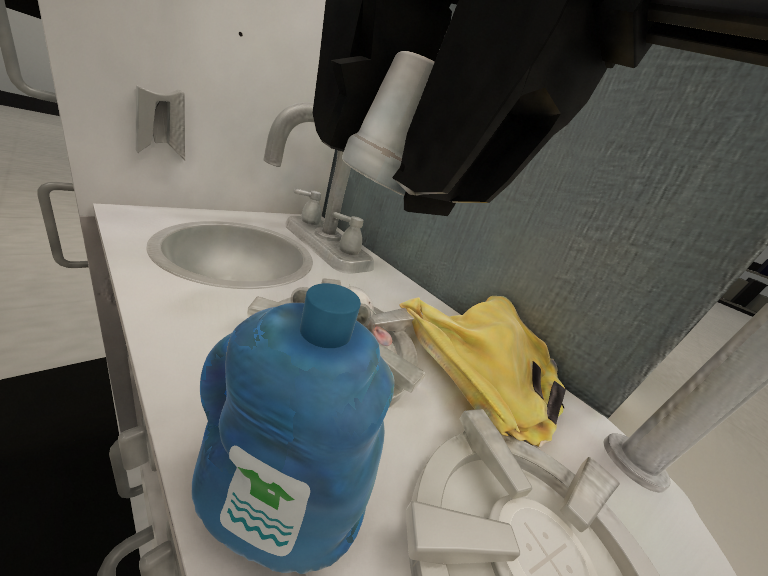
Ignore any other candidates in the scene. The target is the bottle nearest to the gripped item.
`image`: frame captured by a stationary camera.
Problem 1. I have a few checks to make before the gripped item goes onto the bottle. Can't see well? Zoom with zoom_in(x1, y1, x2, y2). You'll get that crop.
zoom_in(230, 90, 490, 350)
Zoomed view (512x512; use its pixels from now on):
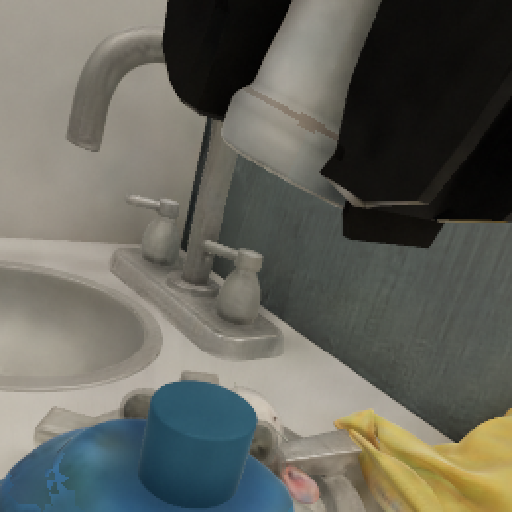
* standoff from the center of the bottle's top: 32.6 mm

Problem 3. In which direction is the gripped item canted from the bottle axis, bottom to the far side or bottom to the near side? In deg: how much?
near side, 1 degree

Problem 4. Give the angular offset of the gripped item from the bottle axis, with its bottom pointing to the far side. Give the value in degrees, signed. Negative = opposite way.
-1
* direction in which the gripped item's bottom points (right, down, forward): [-0.43, 0.81, 0.41]

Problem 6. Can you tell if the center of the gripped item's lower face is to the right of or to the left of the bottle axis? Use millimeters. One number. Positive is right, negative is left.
5.6

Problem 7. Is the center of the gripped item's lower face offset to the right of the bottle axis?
yes
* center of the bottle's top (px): [206, 406]
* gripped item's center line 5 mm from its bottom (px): [328, 142]
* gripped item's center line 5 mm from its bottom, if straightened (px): [323, 140]
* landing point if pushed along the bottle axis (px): [248, 397]
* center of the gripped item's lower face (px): [311, 181]

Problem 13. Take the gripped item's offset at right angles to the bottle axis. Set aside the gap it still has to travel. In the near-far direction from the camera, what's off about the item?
It's too far from the camera.

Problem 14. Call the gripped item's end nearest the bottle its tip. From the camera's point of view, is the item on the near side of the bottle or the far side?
The far side.

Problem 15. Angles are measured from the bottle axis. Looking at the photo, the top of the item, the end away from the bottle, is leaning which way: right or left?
right

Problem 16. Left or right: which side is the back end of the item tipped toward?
Right
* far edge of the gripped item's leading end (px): [310, 170]
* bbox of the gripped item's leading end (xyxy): [218, 135, 397, 228]
